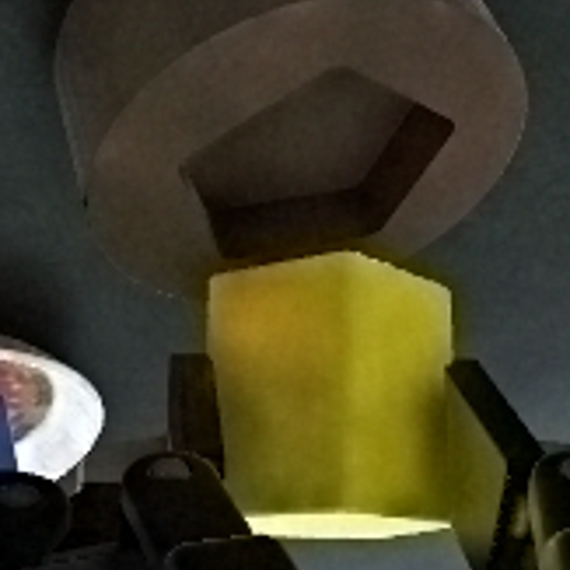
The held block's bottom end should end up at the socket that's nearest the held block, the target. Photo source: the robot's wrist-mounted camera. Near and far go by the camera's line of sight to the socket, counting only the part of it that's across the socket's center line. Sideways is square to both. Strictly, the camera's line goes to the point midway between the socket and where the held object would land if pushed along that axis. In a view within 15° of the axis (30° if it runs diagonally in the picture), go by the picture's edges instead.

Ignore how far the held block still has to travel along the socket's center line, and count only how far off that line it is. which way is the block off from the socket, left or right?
left
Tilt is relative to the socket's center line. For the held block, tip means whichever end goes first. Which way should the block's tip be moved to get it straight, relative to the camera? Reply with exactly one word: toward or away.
away
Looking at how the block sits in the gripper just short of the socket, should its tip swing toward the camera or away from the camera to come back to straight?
Its tip should swing 10° away from the camera.
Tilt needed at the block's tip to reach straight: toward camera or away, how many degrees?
Away, 10°
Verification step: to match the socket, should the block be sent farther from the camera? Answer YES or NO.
NO
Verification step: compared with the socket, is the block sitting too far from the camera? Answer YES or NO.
YES
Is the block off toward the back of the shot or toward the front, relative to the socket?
Toward the back
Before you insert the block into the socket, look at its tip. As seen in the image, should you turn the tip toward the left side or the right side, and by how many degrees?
The left side, 19 degrees
